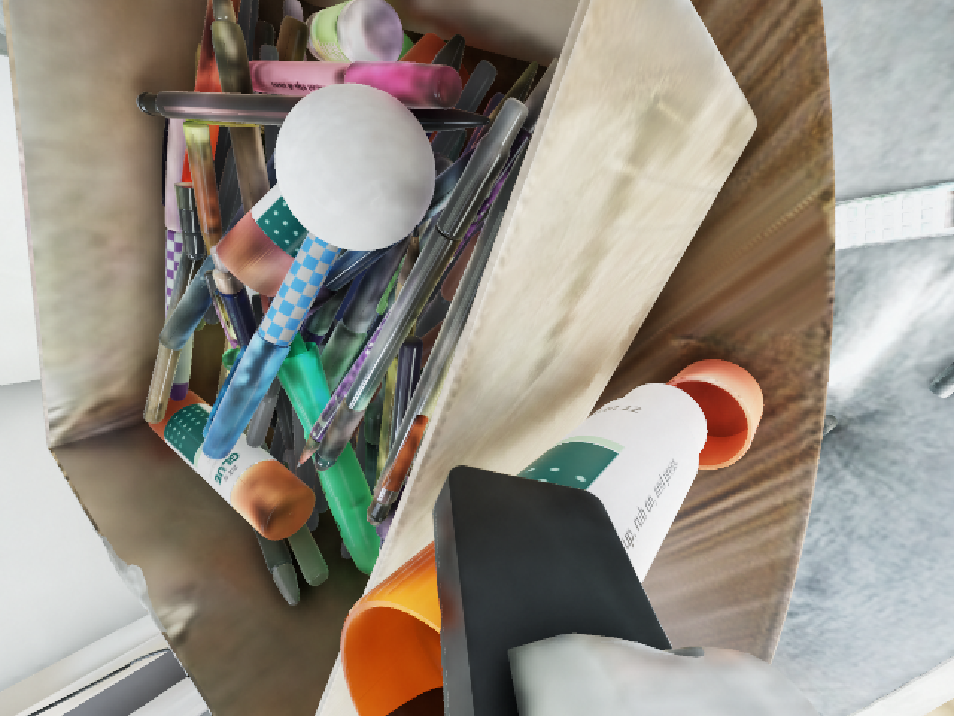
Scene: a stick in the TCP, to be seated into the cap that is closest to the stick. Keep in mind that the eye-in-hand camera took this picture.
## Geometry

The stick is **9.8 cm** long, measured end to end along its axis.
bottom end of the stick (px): (659, 425)
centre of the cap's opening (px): (697, 423)
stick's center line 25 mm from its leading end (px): (631, 459)
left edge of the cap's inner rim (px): (652, 414)
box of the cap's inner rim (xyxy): [652, 380, 748, 465]
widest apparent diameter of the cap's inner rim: 99 px
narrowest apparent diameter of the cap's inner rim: 81 px
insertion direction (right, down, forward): [0.59, -0.20, 0.78]
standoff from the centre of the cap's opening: 6.1 mm
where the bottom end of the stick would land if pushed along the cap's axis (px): (665, 418)
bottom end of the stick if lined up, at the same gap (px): (692, 430)
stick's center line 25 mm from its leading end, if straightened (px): (628, 458)
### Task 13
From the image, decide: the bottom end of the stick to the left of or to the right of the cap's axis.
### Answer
left
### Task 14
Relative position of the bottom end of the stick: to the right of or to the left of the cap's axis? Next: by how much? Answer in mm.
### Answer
8.3 mm left
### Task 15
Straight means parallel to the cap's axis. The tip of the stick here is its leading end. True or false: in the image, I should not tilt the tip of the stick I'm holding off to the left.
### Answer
True
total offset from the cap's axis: 8.3 mm
